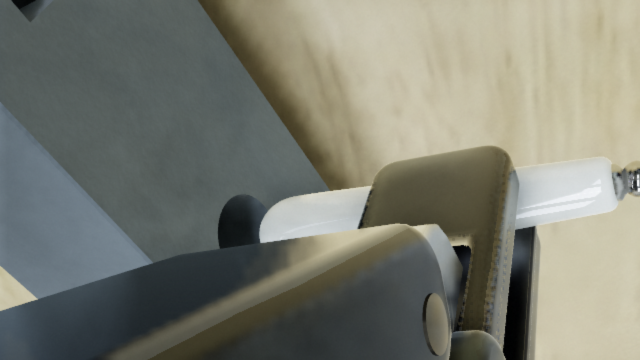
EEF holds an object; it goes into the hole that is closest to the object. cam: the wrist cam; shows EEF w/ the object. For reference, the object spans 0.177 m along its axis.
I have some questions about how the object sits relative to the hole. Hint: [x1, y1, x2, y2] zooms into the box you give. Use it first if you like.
[100, 90, 370, 360]
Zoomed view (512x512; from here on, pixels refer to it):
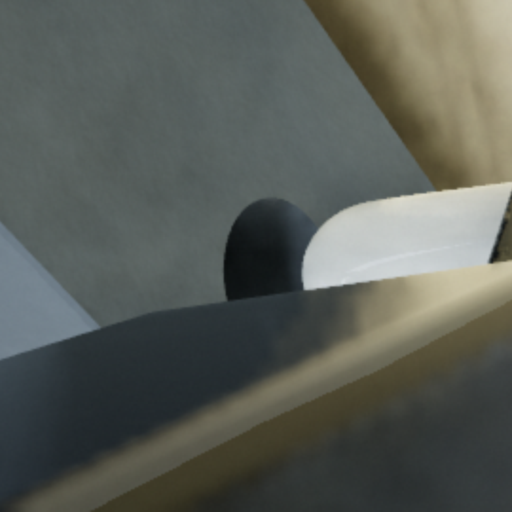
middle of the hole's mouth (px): [284, 284]
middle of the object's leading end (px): [312, 281]
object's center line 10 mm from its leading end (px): [401, 268]
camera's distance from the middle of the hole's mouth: 14.3 cm
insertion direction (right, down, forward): [-0.82, 0.17, 0.55]
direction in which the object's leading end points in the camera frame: [-0.88, 0.17, 0.45]
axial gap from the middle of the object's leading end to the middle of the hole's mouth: 9 mm
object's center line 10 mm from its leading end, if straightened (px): [394, 268]
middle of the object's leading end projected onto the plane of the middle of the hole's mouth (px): [244, 292]
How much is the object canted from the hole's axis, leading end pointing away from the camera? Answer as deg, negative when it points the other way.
-7
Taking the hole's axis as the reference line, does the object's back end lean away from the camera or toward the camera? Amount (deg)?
7 degrees away
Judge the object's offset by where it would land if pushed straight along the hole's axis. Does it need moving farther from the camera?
Yes.
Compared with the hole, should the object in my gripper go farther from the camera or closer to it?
It should go farther from the camera.
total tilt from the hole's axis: 7 degrees
